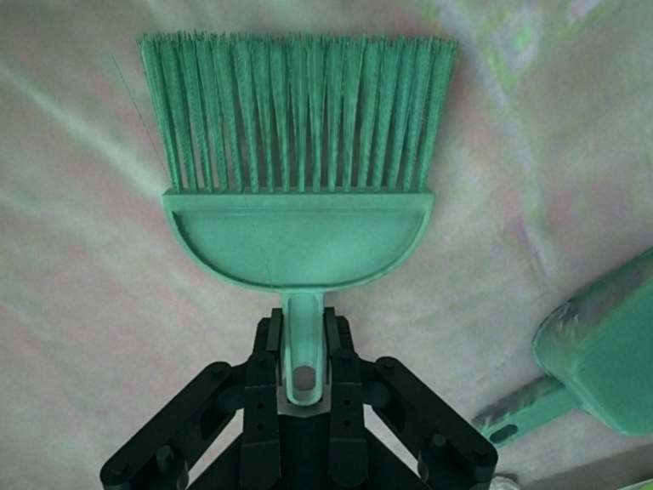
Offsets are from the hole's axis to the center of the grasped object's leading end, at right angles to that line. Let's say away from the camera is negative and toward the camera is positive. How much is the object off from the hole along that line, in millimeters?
+5.1 mm

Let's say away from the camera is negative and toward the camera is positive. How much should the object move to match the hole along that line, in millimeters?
-5.1 mm
